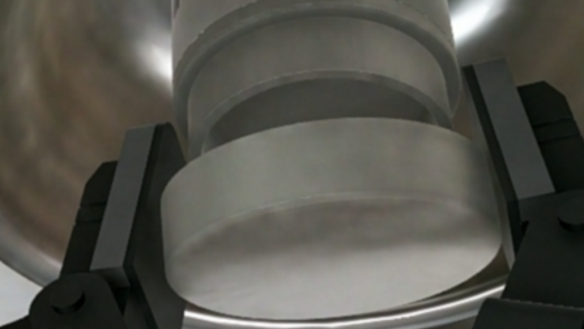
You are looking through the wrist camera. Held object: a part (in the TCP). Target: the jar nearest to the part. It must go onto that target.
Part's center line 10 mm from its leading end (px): [331, 252]
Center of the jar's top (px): [321, 157]
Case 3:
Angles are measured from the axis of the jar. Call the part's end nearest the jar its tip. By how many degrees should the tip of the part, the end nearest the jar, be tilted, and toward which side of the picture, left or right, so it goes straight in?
2° to the right
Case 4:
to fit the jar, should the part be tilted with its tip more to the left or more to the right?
right
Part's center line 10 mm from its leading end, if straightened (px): [328, 246]
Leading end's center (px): [323, 192]
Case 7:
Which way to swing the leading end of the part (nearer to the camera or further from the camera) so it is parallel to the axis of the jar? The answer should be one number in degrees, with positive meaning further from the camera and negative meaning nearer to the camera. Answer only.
12
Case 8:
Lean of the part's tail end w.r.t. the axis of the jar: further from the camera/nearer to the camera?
Further
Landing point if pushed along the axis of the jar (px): [319, 146]
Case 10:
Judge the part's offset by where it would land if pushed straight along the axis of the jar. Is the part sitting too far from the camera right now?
No
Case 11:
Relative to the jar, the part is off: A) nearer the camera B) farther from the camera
A
